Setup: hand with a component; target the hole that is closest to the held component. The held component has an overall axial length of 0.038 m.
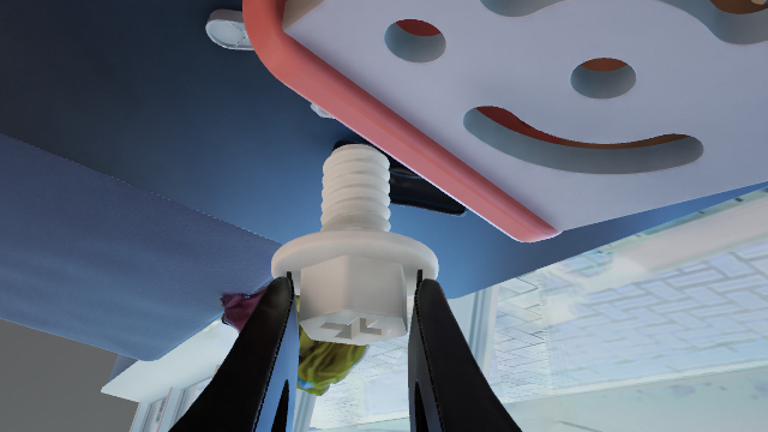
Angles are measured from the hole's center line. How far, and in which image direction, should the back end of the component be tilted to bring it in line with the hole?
11° to the left
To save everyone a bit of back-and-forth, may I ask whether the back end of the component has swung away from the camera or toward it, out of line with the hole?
Toward
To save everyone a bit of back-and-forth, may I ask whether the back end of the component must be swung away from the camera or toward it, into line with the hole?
Away
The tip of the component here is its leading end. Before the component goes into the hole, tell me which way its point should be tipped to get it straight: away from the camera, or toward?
Toward
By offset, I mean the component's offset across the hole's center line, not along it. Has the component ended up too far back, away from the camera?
No
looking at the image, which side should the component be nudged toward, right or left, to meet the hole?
right
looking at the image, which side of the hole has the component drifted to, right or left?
left
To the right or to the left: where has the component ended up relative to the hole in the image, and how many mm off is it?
To the left, 7 mm
